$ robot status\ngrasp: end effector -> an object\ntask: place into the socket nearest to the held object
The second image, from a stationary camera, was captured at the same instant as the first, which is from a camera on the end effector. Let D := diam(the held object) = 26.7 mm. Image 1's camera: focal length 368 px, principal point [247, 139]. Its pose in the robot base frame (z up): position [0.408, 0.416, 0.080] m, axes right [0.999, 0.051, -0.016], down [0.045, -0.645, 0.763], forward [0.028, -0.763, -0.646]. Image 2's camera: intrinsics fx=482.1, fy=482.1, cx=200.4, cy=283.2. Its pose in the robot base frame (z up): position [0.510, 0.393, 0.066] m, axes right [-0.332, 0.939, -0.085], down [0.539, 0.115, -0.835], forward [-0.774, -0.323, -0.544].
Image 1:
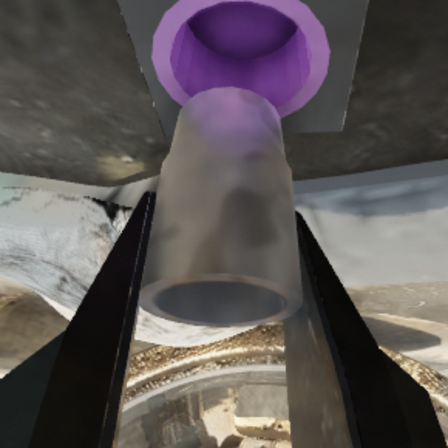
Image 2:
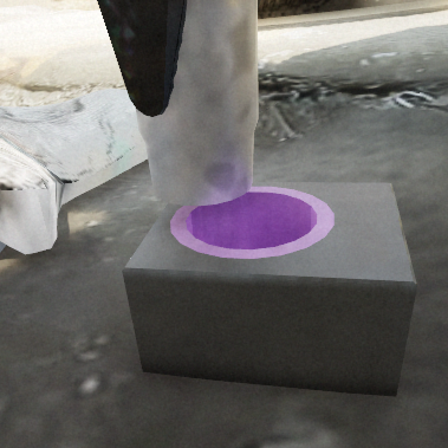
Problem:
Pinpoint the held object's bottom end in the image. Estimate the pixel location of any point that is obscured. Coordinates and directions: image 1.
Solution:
[229, 125]
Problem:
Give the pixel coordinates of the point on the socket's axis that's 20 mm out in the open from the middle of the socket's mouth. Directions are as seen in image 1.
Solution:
[237, 134]
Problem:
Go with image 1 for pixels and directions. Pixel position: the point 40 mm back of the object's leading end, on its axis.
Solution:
[220, 305]
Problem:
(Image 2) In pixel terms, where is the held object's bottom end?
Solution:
[202, 184]
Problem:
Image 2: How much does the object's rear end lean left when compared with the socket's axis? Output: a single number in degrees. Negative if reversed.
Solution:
-1
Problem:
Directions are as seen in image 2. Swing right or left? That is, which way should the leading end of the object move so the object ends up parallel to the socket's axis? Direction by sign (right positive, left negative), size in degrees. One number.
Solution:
1
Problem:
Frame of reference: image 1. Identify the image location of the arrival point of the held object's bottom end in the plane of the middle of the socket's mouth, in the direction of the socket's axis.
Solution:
[230, 105]
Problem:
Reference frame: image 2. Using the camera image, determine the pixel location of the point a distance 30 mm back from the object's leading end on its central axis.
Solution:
[192, 48]
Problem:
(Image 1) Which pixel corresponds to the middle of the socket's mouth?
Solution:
[240, 66]
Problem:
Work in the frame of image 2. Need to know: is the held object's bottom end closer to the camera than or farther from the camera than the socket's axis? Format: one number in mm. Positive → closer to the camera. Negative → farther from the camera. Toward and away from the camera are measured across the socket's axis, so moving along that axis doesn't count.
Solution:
-5.8
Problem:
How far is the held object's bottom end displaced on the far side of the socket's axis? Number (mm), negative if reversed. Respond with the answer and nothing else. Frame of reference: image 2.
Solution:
5.8
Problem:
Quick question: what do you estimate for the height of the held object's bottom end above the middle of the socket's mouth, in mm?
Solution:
6.8 mm
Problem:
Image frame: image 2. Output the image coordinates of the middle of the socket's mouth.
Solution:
[250, 217]
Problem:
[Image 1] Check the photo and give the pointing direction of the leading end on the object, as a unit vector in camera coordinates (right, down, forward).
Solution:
[0.01, -0.75, 0.66]
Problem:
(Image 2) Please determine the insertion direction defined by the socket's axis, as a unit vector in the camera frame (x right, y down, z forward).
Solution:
[0.09, 0.83, 0.54]
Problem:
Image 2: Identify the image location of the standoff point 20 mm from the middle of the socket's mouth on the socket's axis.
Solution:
[247, 133]
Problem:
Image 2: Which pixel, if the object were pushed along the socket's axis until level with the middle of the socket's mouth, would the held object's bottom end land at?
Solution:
[205, 210]
